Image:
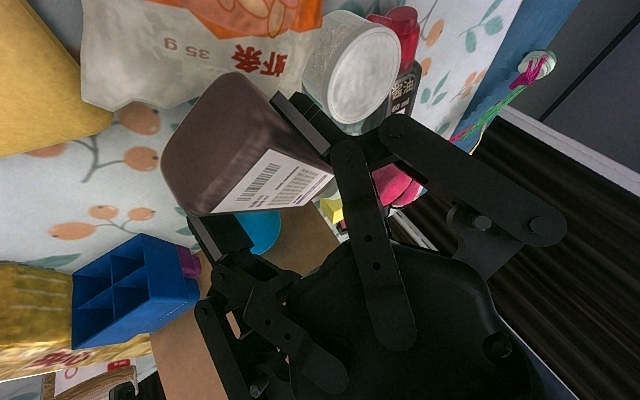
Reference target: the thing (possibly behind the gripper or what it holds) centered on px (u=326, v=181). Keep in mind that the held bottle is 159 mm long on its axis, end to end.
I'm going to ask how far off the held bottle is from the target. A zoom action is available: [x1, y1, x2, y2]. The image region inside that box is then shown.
[190, 60, 370, 240]
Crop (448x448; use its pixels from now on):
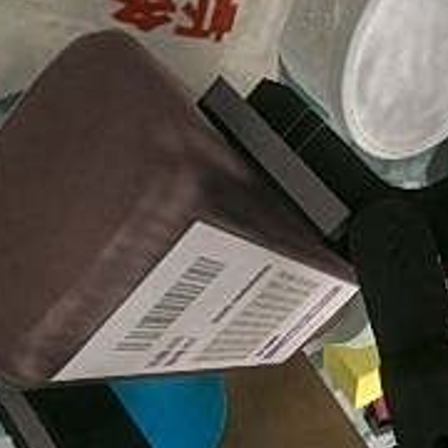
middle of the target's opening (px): [340, 302]
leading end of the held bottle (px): [324, 295]
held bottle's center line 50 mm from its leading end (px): [282, 281]
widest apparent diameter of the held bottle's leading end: 72 px
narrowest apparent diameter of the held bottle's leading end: 67 px
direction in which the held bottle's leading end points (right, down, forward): [0.31, 0.01, 0.95]
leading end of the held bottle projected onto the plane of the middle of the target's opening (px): [335, 299]
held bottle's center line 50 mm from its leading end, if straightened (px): [247, 271]
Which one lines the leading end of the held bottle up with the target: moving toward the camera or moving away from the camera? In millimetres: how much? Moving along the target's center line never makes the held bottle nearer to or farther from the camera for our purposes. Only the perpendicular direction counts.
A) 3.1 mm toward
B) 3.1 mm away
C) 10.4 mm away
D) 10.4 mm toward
A
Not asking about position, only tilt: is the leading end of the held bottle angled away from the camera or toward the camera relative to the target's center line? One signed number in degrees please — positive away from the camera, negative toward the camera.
19
